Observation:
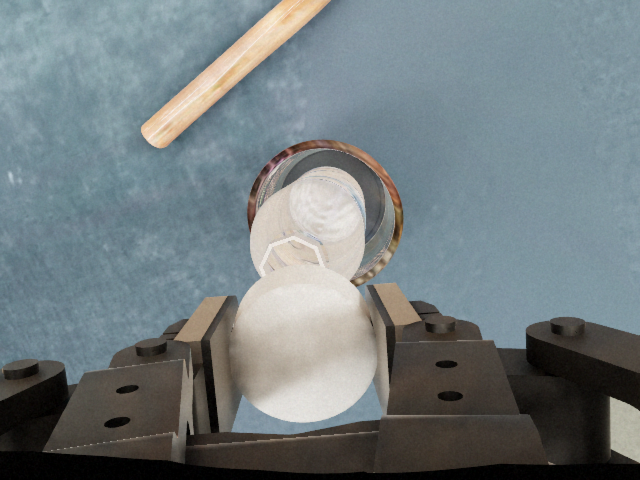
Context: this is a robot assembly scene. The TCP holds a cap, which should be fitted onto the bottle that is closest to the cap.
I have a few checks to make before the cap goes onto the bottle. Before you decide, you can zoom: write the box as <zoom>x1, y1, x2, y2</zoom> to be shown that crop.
<zoom>180, 70, 500, 390</zoom>
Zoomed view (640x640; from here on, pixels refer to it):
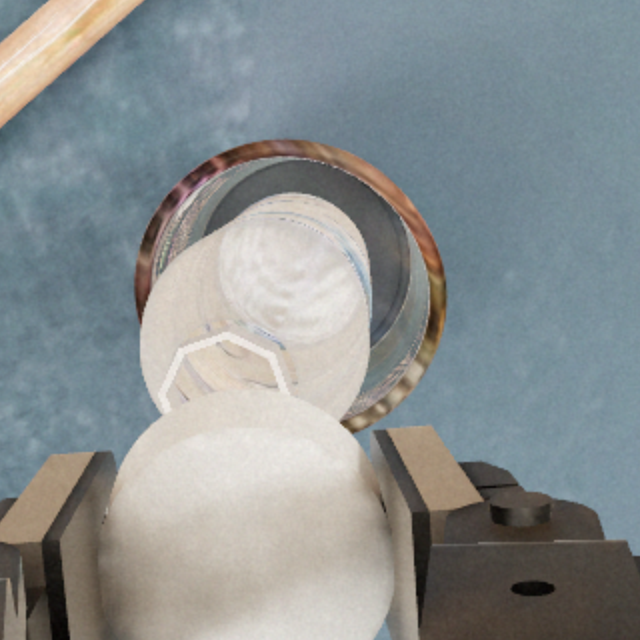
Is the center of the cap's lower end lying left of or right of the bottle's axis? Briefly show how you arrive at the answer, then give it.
Leading end at (246, 520), bottle at (224, 398)
Gap along the axis ≈ 95.1 mm
Pushed straight on, it lands at (295, 367)
Its miss has a component of 70.4 px right
Scale that way ≈ 5.36 px/mm
Offset = 70.4 / 5.36 = 13.1 mm
So: Right
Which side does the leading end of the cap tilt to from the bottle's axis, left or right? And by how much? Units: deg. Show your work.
Leading end at (246, 520)
10 mm back along its center line: (246, 557)
If it were straight, that would be at (237, 549)
The difference has a component of 8.7 px right
At about 9.65 px/mm, that's 8.7 / 9.65 = 0.9 mm
Its rear end leans asin(0.9 / 10) = 5° that way, so its leading end points left
So: Left, 5 degrees
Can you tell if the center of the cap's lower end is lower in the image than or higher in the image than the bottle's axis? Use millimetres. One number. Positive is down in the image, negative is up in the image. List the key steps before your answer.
Leading end at (246, 520), bottle at (224, 398)
Gap along the axis ≈ 95.1 mm
Pushed straight on, it lands at (295, 367)
Its miss has a component of 32.0 px up in the image
Scale that way ≈ 5.28 px/mm
Offset = 32.0 / 5.28 = 6.1 mm
So: -6.1
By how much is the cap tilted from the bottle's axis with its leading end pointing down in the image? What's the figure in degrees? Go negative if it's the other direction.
-5
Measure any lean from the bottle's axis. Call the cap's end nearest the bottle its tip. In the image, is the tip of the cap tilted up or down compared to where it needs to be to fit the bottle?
up
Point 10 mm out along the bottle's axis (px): (218, 409)
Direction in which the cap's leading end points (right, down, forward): [-0.02, -0.25, 0.97]
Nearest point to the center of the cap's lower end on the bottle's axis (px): (130, 569)
